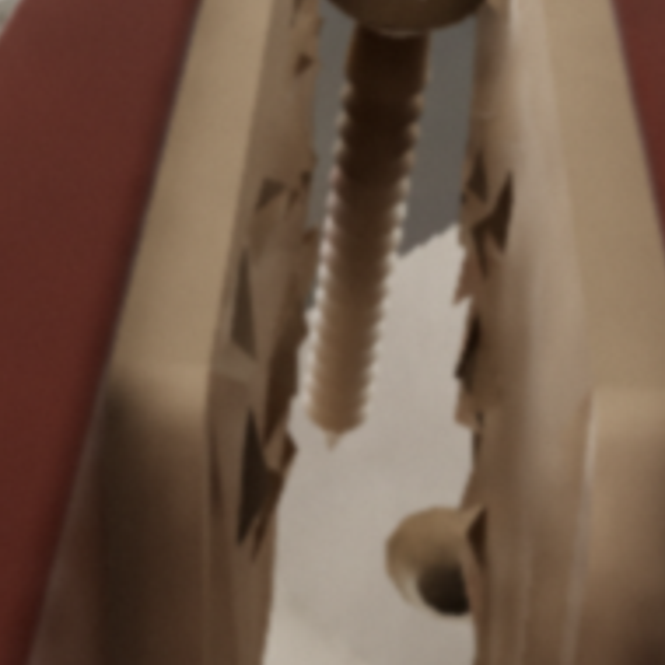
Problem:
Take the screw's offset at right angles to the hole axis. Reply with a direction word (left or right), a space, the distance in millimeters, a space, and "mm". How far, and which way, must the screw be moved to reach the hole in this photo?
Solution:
right 8 mm

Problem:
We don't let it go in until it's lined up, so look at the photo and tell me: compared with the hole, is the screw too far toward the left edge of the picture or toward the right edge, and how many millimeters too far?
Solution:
Toward the left edge, 8 mm

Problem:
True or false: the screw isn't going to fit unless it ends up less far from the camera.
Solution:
True

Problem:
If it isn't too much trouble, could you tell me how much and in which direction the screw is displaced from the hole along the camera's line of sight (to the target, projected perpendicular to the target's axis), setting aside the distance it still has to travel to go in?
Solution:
2 mm away from the camera

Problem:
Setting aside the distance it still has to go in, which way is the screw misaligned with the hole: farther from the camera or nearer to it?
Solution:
Farther

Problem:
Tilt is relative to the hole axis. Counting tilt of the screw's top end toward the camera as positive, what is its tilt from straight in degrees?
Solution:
11.1°

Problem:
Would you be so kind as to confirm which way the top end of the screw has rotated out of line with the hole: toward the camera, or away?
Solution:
Toward

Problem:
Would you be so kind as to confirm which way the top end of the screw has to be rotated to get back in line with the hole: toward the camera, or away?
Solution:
Away
